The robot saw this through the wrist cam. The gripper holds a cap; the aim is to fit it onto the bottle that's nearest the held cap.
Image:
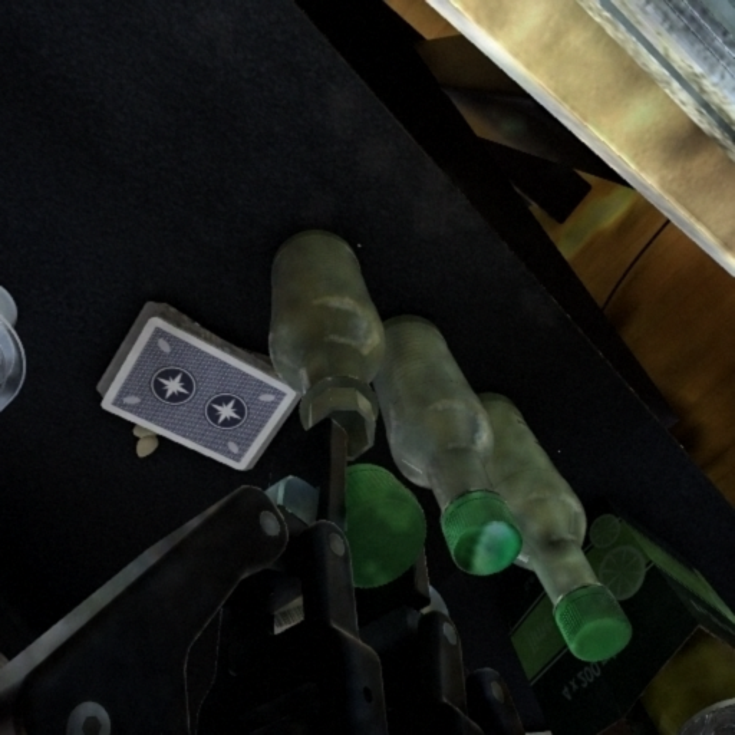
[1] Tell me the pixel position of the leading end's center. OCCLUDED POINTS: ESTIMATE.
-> (356, 510)
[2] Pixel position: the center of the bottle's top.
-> (342, 433)
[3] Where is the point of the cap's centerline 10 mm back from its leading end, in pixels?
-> (370, 529)
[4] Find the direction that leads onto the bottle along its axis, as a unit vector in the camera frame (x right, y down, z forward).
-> [-0.13, -0.44, 0.89]
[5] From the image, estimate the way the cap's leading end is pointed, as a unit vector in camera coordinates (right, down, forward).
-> [-0.37, -0.28, 0.89]
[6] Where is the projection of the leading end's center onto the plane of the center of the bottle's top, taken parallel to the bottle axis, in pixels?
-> (342, 433)
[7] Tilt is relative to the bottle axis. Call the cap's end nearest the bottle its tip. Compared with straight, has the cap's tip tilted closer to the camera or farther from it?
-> Farther from the camera.
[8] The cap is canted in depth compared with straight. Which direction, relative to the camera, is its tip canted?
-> Away from the camera
